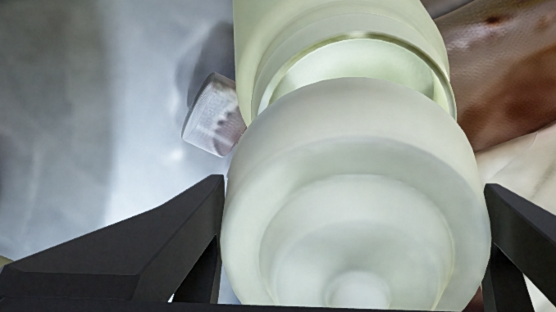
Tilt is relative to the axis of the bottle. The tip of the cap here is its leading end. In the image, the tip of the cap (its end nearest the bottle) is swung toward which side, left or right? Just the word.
right
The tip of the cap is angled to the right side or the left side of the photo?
It is angled to the right side.
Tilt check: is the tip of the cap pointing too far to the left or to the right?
right
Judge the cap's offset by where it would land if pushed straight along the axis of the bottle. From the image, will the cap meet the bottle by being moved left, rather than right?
No
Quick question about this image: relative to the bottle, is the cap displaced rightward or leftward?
It's displaced leftward.
